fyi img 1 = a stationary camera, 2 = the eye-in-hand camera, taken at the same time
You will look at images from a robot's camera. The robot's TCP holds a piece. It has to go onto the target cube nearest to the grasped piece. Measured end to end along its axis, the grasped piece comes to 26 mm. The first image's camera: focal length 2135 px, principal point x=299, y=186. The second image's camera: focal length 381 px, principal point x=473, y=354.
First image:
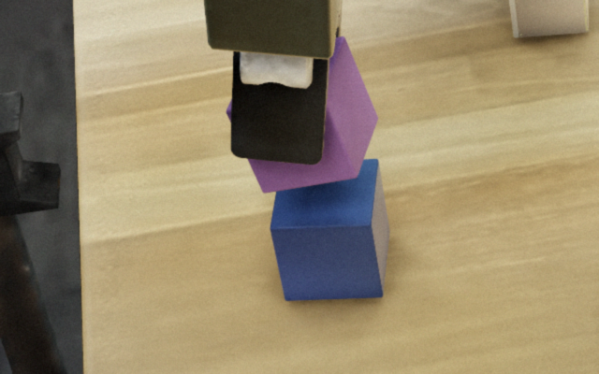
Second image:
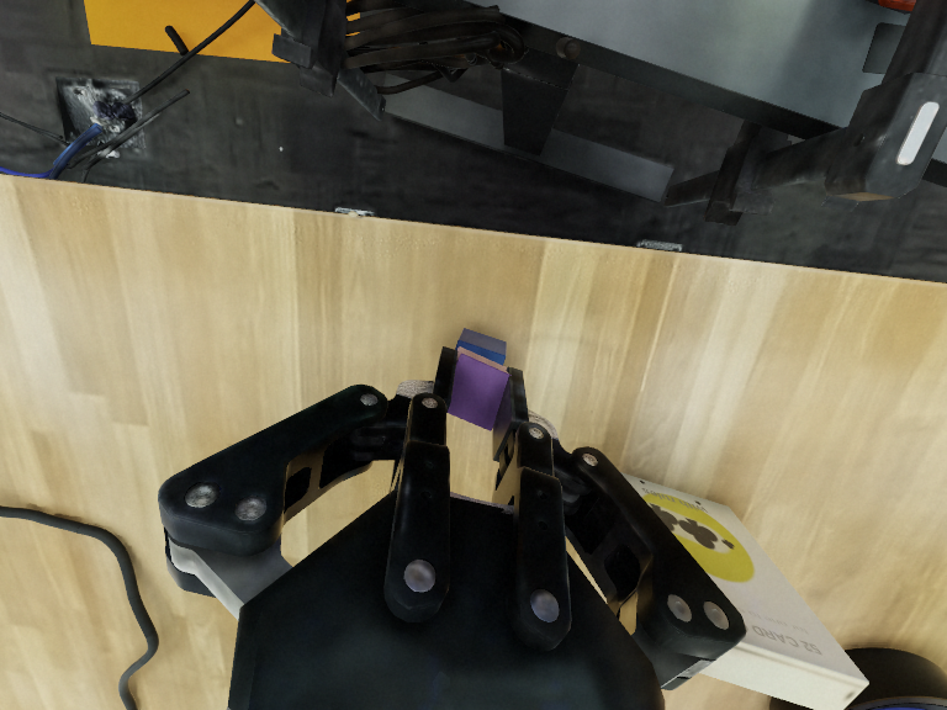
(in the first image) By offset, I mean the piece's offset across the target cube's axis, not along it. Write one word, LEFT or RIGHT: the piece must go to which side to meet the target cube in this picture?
LEFT

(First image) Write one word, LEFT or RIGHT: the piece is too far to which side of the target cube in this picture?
RIGHT

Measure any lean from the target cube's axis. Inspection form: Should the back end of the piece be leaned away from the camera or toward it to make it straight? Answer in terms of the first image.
The back end should be leaned 8° toward the camera.

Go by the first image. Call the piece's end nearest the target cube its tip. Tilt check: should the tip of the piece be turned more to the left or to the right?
left

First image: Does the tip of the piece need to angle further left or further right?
Further left

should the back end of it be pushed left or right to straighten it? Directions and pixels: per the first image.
right

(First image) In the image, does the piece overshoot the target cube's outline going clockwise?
Yes.

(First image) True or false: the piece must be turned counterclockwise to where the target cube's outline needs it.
True
